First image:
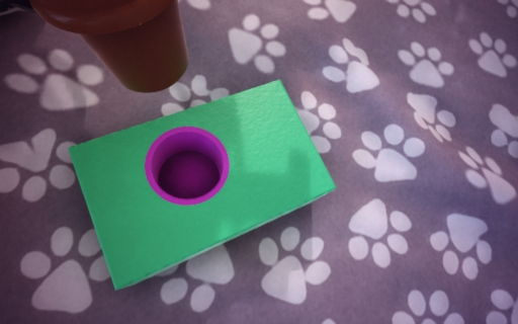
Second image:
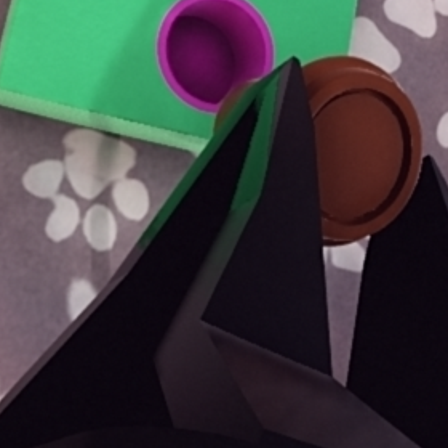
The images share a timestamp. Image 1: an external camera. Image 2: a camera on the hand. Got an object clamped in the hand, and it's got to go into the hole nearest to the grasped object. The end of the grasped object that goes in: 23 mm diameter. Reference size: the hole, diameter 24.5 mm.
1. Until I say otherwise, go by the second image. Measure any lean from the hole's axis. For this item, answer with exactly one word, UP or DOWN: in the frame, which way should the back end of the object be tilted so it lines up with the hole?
UP

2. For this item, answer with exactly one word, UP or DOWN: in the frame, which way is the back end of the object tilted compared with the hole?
DOWN

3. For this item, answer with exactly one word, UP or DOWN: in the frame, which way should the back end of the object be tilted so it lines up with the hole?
UP

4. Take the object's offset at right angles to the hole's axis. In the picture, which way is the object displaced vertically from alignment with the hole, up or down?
Down

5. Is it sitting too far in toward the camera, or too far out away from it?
Too far in toward the camera

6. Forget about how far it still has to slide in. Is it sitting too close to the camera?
Yes

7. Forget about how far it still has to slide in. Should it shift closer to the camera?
No

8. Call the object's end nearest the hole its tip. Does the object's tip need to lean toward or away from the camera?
It needs to lean away from the camera.
